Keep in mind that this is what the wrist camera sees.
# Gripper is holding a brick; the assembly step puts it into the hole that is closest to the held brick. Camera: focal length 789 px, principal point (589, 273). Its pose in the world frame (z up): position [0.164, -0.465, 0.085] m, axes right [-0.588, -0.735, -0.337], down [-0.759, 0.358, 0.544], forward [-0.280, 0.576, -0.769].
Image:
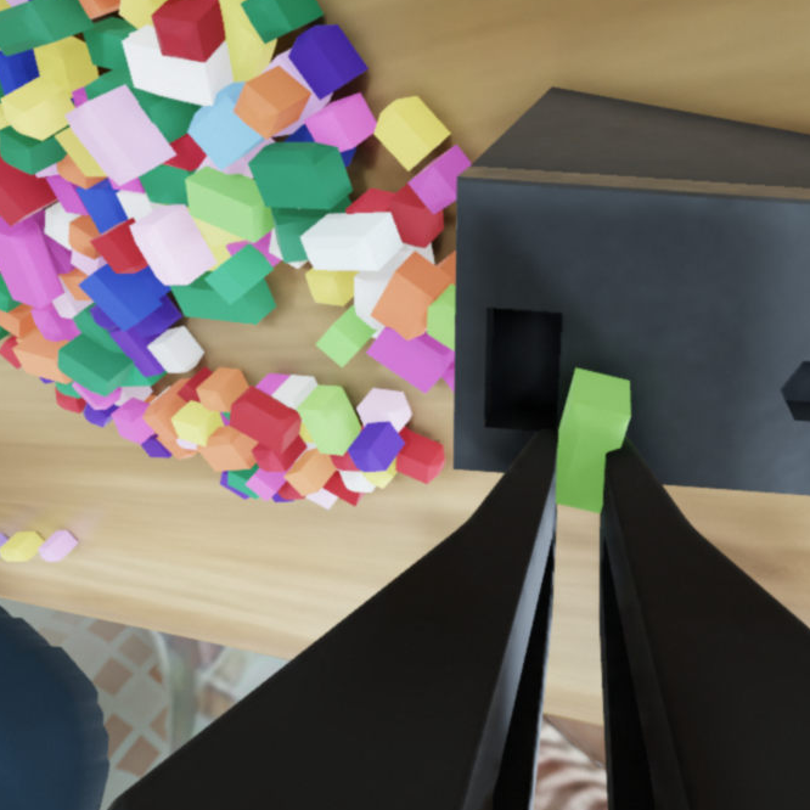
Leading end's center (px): (589, 421)
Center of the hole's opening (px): (522, 371)
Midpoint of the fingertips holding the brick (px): (579, 464)
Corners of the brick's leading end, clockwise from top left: (575, 367), (629, 380), (601, 472), (550, 460)
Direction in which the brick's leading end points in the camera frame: [0.04, -0.36, 0.93]
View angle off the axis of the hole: 24.2 deg
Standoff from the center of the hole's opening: 2.8 mm
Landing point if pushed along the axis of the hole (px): (589, 412)
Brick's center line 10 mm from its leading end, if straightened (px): (586, 455)

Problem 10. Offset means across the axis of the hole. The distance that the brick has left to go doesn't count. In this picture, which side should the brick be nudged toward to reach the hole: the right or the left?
It should be nudged toward the left.

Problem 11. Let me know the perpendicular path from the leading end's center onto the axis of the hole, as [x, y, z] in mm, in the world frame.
[11.1, 4.2, 1.0]

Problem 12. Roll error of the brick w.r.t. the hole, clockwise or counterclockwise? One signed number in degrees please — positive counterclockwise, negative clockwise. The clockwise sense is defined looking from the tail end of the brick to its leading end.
-10.9

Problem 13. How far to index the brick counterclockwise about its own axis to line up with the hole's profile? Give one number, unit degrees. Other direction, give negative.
10.9

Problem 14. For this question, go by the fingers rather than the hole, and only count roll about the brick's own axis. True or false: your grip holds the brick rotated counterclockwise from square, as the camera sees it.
False

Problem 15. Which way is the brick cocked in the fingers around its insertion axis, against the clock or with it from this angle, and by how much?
With the clock, 12.3°

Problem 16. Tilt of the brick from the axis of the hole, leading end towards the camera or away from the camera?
Towards

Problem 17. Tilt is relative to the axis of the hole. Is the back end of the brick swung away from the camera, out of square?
Yes

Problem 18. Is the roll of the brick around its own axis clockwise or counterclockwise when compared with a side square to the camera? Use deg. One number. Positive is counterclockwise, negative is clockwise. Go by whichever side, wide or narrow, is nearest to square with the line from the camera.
-10.7

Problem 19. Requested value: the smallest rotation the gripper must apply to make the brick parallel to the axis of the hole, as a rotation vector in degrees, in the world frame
[3, 4, 2]

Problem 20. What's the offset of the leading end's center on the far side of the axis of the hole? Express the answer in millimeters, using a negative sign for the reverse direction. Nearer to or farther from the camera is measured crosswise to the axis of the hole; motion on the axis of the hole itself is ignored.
4.6

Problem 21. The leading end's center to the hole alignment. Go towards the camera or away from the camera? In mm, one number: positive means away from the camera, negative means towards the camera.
-4.6
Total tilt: 4.9 deg
